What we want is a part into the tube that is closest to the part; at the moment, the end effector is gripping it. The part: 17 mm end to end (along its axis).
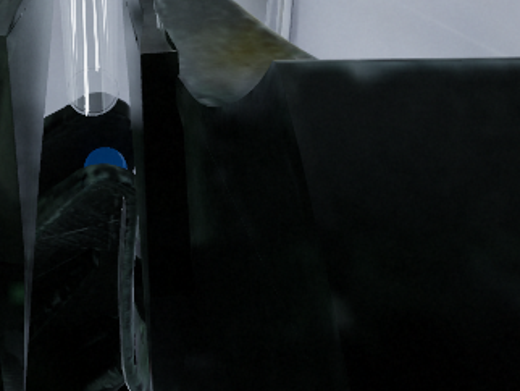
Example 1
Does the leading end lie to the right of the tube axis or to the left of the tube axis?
Right

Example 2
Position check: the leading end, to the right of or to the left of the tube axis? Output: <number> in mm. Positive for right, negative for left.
2

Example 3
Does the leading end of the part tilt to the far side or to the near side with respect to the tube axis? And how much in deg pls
0.0°

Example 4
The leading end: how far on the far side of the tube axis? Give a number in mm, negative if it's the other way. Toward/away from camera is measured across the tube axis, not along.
0

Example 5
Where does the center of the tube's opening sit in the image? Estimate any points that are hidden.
(92, 91)

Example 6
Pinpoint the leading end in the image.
(105, 164)

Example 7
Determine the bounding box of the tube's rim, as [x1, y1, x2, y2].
[67, 69, 117, 114]

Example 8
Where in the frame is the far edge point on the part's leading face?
(104, 144)

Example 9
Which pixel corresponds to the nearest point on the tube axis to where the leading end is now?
(95, 165)

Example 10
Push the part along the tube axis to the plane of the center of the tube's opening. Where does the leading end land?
(103, 90)
